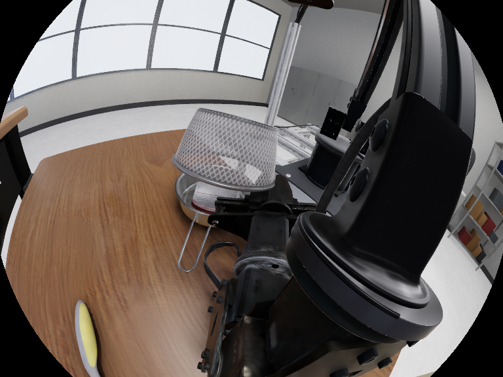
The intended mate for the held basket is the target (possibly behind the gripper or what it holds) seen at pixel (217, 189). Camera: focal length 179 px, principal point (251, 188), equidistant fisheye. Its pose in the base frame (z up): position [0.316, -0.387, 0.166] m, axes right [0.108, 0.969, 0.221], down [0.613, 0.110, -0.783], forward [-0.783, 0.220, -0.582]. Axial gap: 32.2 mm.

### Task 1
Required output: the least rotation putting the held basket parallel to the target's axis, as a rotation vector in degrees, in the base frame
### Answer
[6, 15, 0]

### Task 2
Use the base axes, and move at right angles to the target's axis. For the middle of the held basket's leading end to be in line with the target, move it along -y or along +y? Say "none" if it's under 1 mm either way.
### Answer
-y

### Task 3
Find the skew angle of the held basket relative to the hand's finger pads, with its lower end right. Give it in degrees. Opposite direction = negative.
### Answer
-15.3

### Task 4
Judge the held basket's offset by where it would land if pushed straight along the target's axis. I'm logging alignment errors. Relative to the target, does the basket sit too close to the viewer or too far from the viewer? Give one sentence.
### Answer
It sits too close to the viewer.

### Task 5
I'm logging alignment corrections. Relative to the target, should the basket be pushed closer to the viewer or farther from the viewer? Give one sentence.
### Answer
It should be pushed farther from the viewer.

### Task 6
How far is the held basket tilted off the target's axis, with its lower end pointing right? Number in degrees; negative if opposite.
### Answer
-5.0

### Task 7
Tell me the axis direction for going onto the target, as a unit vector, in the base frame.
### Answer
[0.00, 0.00, -1.00]

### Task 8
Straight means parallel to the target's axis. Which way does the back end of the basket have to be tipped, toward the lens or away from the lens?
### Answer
Toward the lens

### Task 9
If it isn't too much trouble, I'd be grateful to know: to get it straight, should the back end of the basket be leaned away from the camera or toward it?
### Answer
Toward

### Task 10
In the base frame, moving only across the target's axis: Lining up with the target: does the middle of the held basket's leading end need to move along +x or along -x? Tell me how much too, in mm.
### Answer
4.7 mm -x

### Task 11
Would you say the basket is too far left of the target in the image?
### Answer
No
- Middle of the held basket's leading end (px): (224, 168)
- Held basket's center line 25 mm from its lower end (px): (230, 146)
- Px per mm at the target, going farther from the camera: 0.5
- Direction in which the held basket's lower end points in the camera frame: [-0.28, 0.90, 0.34]
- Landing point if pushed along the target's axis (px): (220, 192)
